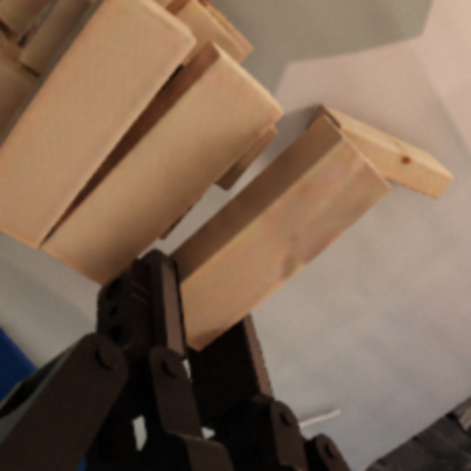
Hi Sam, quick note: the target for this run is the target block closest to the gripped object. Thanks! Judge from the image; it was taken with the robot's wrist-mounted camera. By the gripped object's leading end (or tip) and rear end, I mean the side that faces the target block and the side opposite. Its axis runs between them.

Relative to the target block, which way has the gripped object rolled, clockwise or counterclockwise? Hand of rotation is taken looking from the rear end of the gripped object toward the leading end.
clockwise
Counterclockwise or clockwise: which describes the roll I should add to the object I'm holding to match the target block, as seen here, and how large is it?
Counterclockwise, 2°.
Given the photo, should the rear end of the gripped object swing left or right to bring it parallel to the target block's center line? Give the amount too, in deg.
0°
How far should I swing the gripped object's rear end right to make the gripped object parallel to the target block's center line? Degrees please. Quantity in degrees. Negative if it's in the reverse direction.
0
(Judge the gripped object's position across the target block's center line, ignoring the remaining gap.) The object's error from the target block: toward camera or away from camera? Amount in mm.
Away from camera, 23.0 mm.
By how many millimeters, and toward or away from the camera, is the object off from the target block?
23.0 mm away from the camera.
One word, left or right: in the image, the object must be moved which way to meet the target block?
left
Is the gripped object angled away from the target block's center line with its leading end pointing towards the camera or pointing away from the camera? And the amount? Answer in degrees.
0°
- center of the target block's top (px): (156, 185)
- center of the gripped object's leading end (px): (251, 227)
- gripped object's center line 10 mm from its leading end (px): (260, 248)
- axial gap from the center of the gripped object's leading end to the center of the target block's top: 1.0 mm
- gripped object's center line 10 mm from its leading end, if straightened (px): (260, 248)
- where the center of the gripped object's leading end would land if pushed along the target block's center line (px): (250, 225)
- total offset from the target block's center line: 31.5 mm
